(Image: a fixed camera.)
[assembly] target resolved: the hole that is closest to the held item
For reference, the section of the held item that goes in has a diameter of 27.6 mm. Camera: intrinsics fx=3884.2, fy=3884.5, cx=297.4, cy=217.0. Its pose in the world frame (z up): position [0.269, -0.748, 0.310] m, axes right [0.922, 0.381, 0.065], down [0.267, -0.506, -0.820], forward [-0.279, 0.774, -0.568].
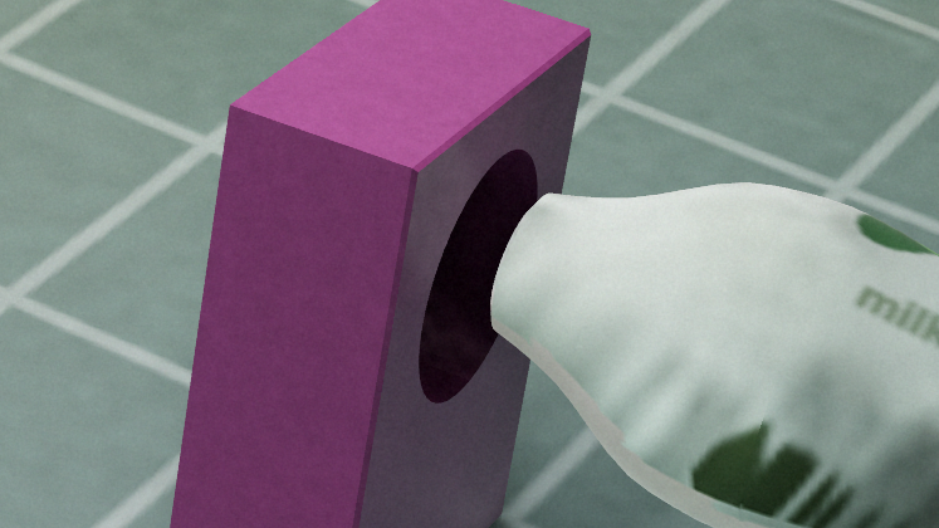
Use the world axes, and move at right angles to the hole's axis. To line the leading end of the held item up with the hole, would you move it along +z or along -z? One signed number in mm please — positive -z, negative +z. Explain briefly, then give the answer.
Move down in the image ≈ 3.3 mm, along [-0.06, -0.60, -0.80]
Move farther from the camera ≈ 7.5 mm, along [0.08, 0.79, -0.60]
z: 3.3 × -0.8 + 7.5 × -0.6 = -7.1 mm
Answer: 7.1

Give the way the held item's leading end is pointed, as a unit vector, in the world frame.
[-0.99, 0.08, 0.07]

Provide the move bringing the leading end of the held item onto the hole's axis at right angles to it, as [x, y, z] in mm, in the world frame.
[0.4, 4.0, -7.2]

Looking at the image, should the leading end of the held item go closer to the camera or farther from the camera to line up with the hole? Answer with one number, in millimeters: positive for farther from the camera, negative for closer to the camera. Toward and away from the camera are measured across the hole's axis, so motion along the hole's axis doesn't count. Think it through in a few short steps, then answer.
Leading end at (518, 259), hole at (479, 276)
Gap along the axis ≈ 6.1 mm
Pushed straight in, it lands at (470, 243)
Its miss has a component of 20.0 px closer to the camera
Scale that way ≈ 2.67 px/mm
Offset = 20.0 / 2.67 = 7.5 mm
Answer: 7.5

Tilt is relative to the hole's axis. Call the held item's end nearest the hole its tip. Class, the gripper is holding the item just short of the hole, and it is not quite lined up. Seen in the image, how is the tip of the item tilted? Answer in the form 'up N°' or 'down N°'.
up 3°

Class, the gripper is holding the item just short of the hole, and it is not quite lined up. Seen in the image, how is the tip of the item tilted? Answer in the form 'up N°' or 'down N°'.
up 3°

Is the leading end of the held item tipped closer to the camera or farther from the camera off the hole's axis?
closer

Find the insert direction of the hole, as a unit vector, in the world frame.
[-1.00, 0.10, 0.00]

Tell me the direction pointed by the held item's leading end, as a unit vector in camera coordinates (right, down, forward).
[-0.88, -0.36, 0.31]

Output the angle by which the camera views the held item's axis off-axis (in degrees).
75 degrees

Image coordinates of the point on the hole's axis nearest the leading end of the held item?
(526, 293)

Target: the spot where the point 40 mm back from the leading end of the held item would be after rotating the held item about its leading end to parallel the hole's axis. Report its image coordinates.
(843, 374)

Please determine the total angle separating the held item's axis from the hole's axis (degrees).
4 degrees
